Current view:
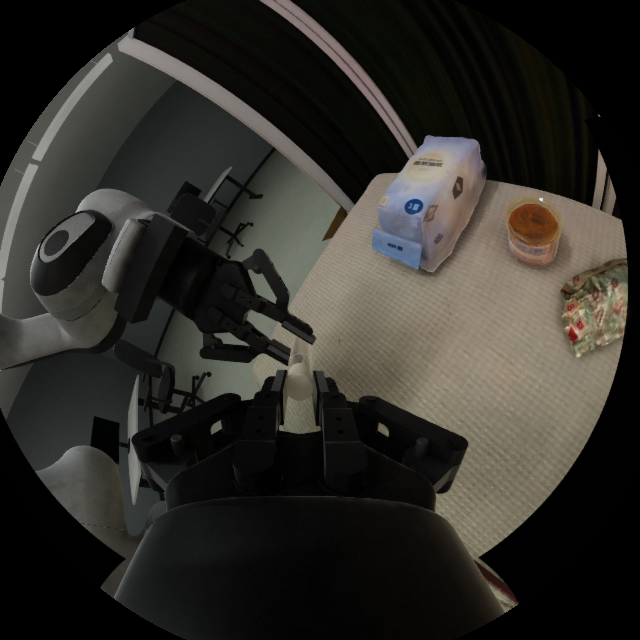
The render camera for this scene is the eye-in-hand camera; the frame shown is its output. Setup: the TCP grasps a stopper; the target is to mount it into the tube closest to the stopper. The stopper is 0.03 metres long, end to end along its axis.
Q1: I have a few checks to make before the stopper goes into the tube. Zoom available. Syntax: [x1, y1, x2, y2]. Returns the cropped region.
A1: [230, 320, 330, 420]
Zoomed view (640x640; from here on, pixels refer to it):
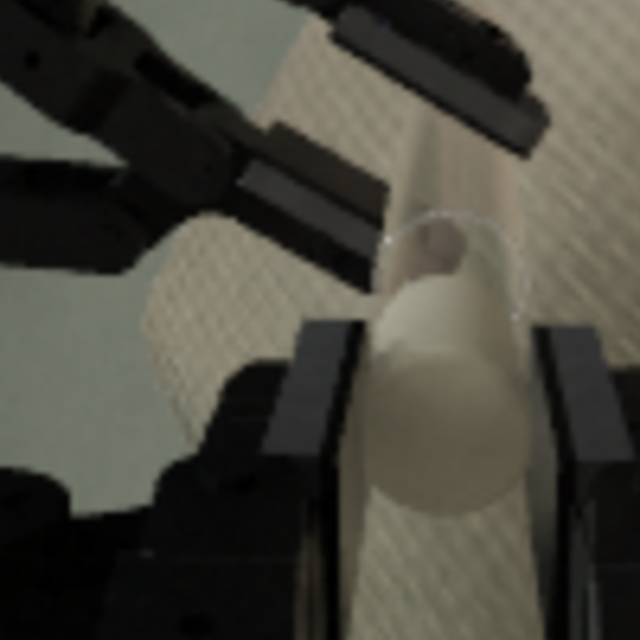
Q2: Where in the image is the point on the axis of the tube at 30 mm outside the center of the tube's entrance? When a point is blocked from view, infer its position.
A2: (448, 373)
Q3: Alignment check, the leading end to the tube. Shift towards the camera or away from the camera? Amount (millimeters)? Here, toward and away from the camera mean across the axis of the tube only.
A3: 2.4 mm towards
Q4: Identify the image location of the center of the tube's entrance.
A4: (451, 285)
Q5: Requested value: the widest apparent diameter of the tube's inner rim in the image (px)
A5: 136
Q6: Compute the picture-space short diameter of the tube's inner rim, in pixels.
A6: 128
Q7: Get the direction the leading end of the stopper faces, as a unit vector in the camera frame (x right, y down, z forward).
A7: [-0.07, -0.15, 0.99]
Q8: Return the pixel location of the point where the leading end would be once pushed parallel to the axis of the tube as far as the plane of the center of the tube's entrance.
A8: (447, 302)
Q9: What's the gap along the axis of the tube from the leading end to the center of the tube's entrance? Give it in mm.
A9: Can't tell exactly from this far: probably 0 to 20 mm. A closer look would help.
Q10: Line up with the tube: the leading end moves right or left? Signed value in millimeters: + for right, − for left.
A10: 0.5
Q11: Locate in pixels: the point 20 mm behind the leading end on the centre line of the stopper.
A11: (444, 400)
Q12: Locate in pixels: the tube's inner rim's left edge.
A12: (383, 281)
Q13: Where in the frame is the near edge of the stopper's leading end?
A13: (448, 272)
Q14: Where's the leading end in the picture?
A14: (445, 335)
